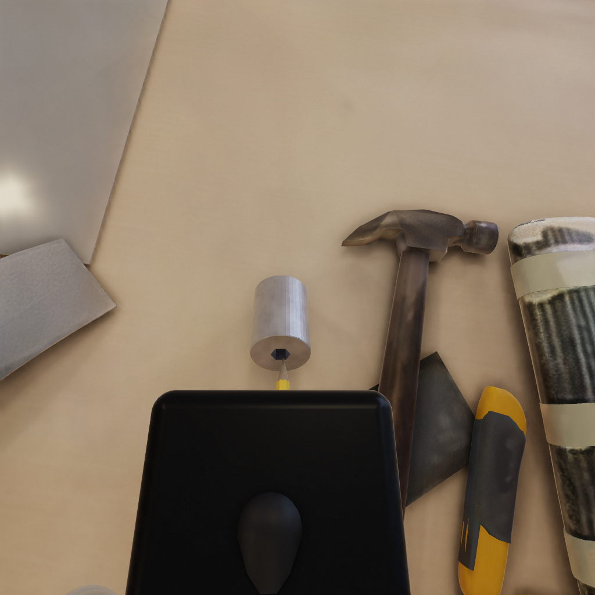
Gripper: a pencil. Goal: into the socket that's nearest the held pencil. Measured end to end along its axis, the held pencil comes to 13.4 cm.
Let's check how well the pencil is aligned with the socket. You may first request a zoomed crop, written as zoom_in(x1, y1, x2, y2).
zoom_in(230, 310, 330, 410)
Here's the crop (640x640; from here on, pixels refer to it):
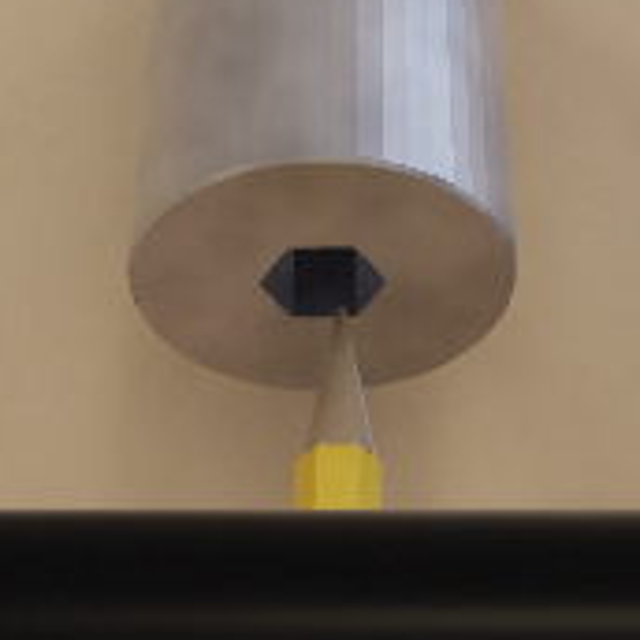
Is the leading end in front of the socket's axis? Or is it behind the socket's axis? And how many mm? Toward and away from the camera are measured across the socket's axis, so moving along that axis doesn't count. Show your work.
Leading end at (340, 309), socket at (323, 282)
Gap along the axis ≈ 3.4 mm
Pushed straight in, it lands at (340, 280)
Its miss has a component of 2.2 px toward the viewer
Scale that way ≈ 6.23 px/mm
Offset = 2.2 / 6.23 = 0.4 mm
Answer: in front, 0.4 mm
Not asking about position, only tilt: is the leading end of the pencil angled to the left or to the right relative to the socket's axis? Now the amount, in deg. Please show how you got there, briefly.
Leading end at (340, 309)
10 mm back along its center line: (339, 403)
If it were straight, that would be at (340, 398)
The difference has a component of 1.3 px to the left
At about 10.81 px/mm, that's 1.3 / 10.81 = 0.1 mm
Its rear end leans asin(0.1 / 10) = 1° that way, so its leading end points to the right
Answer: right, 1°
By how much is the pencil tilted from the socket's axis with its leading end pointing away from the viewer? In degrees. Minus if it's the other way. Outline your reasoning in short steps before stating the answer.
If it were straight, the pencil would be seen about 54° from end-on
It's seen about 59° from end-on
Its rear end leans 59 - 54 = 5° away from the viewer, so its leading end points toward the viewer
Answer: -5
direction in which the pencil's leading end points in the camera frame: [-0.01, -0.77, 0.64]
